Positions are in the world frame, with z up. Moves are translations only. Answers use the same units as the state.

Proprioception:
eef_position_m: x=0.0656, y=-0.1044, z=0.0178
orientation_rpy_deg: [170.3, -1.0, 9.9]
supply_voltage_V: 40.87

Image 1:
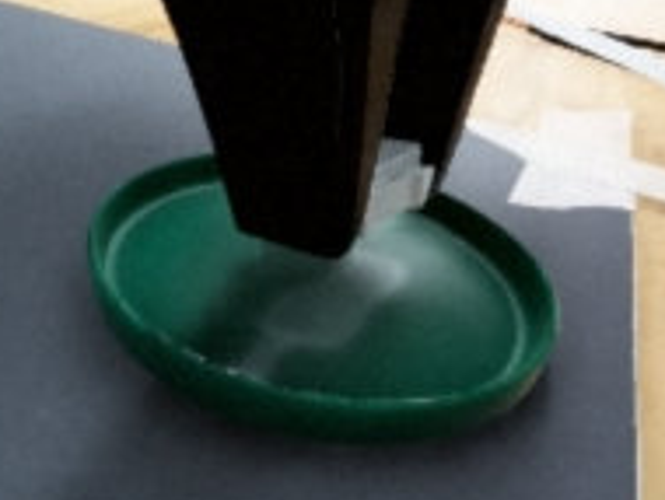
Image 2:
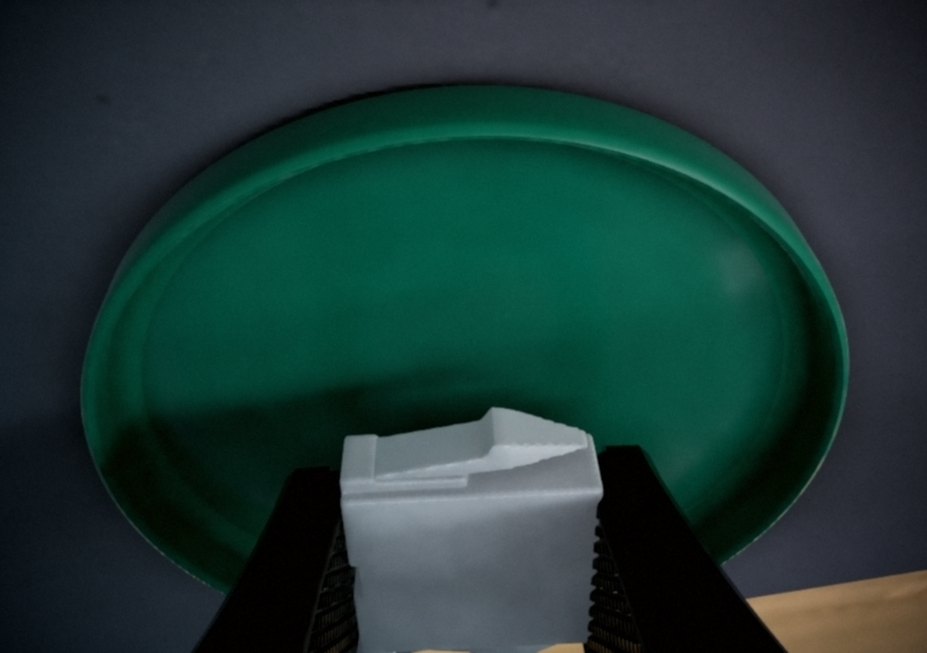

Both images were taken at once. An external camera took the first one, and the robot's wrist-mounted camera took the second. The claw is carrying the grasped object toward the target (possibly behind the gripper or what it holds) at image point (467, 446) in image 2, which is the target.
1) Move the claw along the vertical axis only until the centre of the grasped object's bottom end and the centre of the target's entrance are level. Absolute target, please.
x=0.0656, y=-0.1044, z=0.0088
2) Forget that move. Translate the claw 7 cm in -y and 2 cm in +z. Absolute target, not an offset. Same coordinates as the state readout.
x=0.0656, y=-0.1744, z=0.0378
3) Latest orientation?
[170.3, -1.0, 9.9]
